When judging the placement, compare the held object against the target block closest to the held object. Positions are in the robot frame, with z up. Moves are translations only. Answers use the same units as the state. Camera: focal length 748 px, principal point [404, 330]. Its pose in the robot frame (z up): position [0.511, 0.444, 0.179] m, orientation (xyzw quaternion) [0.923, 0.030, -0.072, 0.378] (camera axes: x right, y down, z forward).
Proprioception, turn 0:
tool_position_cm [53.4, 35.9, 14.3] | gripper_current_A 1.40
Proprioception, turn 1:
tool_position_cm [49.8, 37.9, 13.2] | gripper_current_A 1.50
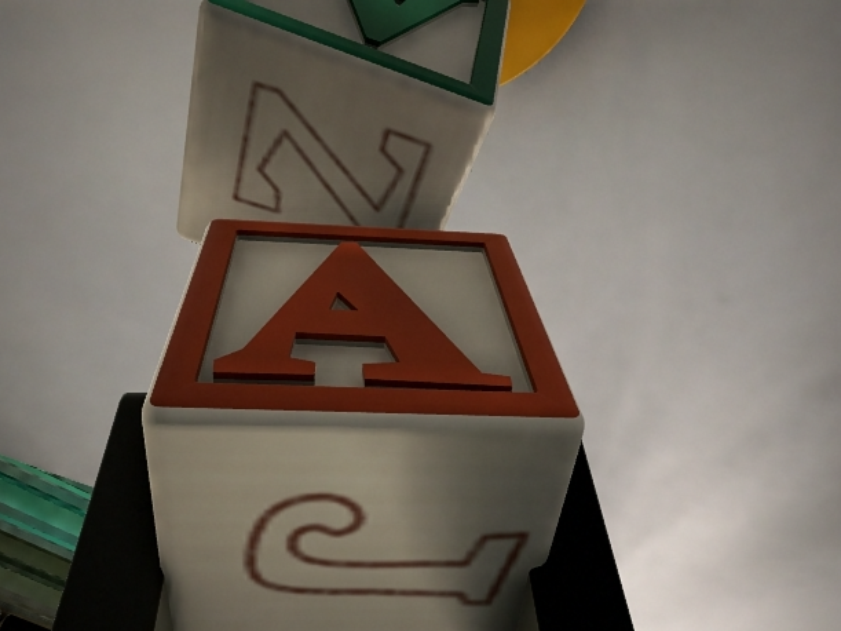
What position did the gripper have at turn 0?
[53.4, 35.9, 14.3]

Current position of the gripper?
[49.8, 37.9, 13.2]

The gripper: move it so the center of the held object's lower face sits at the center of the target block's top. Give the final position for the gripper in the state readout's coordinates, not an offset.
[49.2, 39.3, 12.1]

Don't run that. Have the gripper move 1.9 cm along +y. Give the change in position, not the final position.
[0.0, 1.9, 0.0]
